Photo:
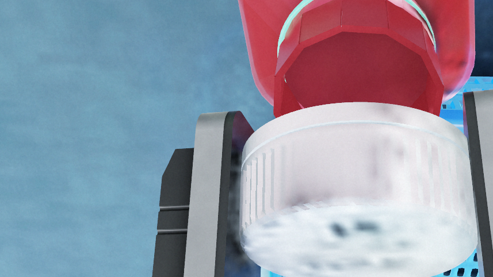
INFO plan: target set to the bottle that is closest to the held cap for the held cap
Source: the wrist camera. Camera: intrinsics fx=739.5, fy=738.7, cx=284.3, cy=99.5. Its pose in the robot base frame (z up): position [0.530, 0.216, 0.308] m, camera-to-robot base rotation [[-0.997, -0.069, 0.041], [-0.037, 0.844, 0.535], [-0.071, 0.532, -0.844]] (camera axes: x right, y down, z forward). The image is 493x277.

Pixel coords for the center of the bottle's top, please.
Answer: (357, 101)

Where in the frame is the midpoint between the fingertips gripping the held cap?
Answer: (354, 150)

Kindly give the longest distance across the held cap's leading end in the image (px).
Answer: 229

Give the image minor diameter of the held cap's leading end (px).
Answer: 104

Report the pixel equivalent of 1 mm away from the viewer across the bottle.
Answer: 4.2

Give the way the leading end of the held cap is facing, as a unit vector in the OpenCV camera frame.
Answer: [0.03, -0.85, 0.52]

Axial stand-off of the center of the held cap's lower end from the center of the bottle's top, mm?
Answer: 20 mm

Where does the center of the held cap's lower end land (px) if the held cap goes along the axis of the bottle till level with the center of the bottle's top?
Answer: (354, 100)

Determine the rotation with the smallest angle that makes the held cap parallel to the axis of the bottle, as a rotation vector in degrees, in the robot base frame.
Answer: [26, 3, 0]

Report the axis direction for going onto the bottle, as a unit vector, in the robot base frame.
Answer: [0.00, 0.00, -1.00]

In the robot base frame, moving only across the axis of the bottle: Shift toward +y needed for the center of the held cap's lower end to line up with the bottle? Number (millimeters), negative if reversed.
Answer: 0

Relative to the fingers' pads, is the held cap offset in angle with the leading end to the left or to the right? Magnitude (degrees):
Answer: 1 deg left

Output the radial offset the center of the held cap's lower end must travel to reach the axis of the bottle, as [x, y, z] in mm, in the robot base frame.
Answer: [-0.5, 0.2, 0.0]

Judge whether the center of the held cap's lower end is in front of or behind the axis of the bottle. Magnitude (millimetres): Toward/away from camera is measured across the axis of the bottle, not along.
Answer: 0 mm

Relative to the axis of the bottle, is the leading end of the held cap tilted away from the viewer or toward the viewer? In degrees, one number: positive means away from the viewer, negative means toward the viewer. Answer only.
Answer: -26

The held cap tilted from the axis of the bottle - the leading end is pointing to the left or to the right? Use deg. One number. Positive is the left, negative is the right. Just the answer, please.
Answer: 0

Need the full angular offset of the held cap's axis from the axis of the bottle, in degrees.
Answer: 26
